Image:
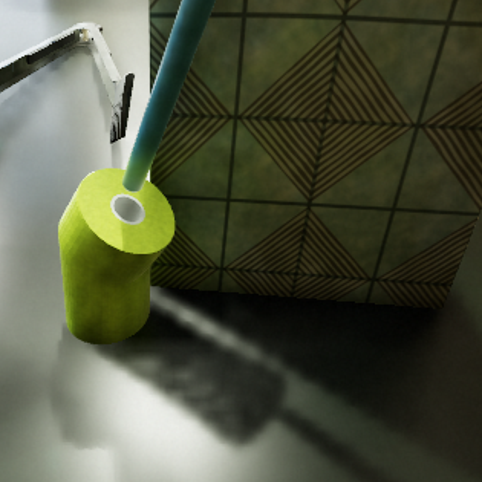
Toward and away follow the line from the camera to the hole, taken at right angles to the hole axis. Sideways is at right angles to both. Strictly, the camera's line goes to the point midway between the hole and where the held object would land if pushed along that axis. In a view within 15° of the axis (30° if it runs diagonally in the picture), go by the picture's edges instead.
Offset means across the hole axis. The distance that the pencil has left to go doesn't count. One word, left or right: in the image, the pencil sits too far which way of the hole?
left
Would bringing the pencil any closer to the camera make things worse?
No
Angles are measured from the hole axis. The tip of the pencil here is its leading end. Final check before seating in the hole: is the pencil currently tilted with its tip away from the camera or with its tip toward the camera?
It is tilted with its tip 9° away from the camera.
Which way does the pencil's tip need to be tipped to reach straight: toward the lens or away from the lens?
Toward the lens, by 9°.
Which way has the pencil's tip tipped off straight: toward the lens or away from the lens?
Away from the lens, by 9°.
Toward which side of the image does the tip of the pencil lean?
Right
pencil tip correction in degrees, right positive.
-9
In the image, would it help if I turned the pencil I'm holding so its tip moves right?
No
